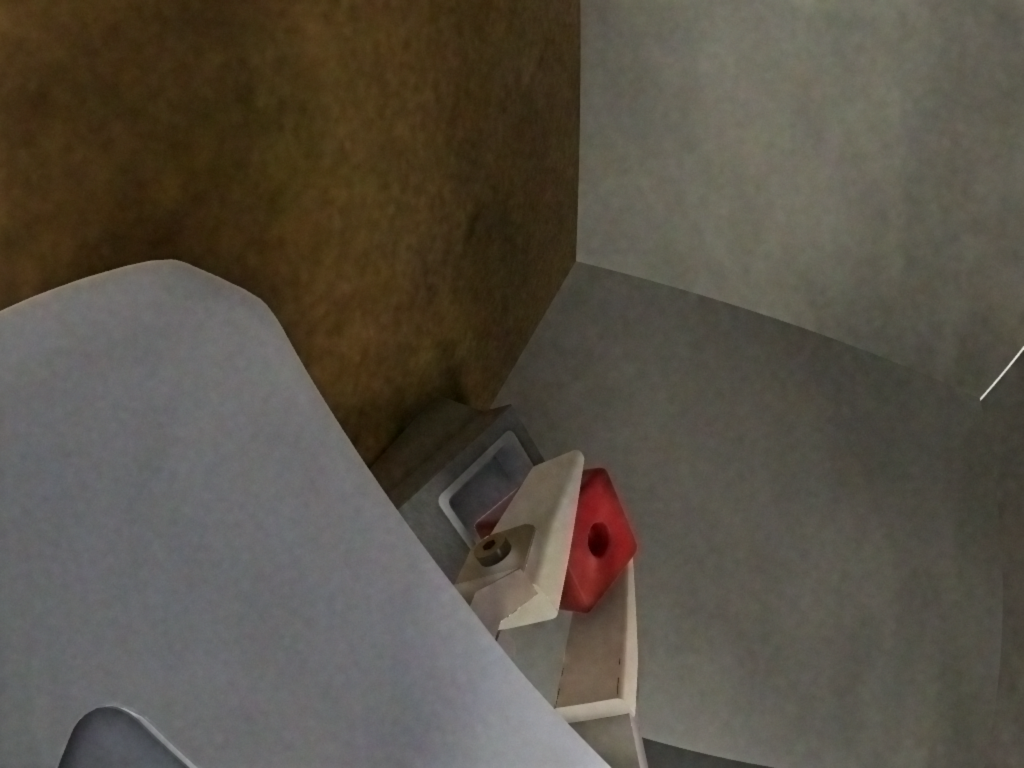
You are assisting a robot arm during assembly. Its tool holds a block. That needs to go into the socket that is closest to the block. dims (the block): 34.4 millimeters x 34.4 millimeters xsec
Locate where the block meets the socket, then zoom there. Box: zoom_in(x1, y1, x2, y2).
zoom_in(340, 350, 650, 660)
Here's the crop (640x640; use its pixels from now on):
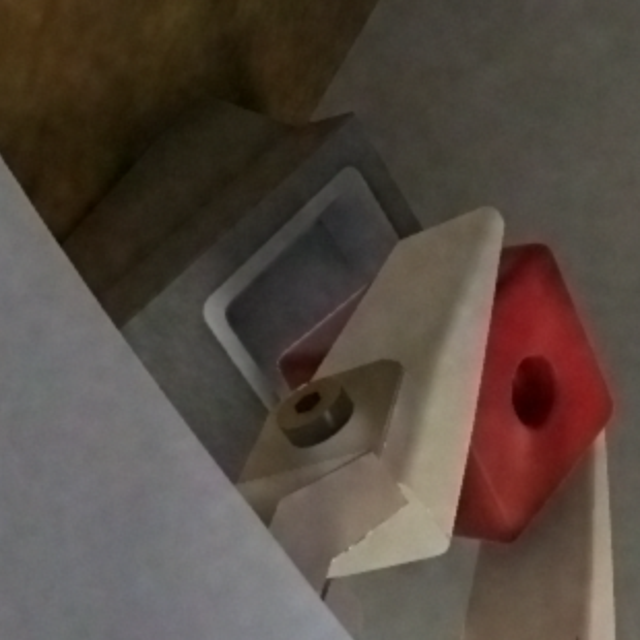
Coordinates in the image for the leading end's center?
x=377, y=387
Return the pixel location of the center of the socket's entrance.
x=343, y=327
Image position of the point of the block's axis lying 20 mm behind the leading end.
x=464, y=390
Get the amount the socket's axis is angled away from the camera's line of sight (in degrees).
41
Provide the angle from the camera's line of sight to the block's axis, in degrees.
43
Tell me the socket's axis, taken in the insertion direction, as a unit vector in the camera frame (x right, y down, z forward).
[-0.66, 0.21, 0.72]
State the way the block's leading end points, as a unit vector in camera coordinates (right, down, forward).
[-0.67, 0.21, 0.71]
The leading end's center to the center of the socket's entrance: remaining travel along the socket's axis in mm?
12.5 mm
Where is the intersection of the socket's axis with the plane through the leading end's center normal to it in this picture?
x=389, y=325
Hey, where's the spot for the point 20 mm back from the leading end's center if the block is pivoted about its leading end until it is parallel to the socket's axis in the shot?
x=463, y=390
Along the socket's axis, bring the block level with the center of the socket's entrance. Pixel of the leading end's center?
x=330, y=385
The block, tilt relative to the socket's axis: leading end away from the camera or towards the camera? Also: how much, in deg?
0°
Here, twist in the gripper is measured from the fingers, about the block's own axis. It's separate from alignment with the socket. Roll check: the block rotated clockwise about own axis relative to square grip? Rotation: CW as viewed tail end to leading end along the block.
yes
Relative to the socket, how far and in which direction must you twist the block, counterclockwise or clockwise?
Twist it 8° counterclockwise.
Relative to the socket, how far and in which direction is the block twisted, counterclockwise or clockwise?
It's twisted 8° clockwise.
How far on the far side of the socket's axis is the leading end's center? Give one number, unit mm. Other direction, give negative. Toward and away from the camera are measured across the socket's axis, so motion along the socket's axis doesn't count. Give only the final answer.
-2.8
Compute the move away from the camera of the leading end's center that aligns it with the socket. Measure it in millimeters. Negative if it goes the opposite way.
+2.8
